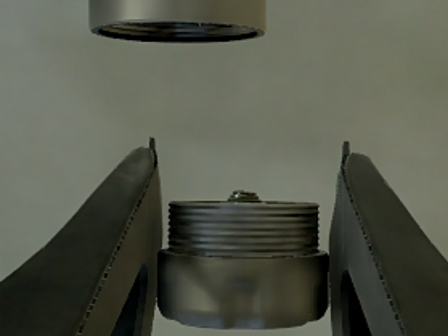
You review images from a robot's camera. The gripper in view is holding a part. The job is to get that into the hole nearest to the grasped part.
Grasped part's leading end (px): (244, 189)
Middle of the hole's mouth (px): (178, 33)
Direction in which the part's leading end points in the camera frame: [0.01, -1.00, 0.06]
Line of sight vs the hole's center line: 83°
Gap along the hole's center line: 24 mm
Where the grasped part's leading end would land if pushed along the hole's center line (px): (244, 36)
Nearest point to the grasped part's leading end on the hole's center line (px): (178, 191)
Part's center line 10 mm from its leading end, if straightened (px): (244, 253)

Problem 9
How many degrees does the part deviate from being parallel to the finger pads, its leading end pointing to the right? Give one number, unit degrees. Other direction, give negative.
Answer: -1

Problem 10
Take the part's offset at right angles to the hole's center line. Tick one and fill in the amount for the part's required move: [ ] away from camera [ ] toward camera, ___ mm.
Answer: Toward camera, 3 mm

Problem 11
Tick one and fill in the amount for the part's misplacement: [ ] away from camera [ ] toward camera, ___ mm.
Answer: Away from camera, 3 mm

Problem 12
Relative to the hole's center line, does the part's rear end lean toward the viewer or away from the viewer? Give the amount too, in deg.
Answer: Toward, 5°
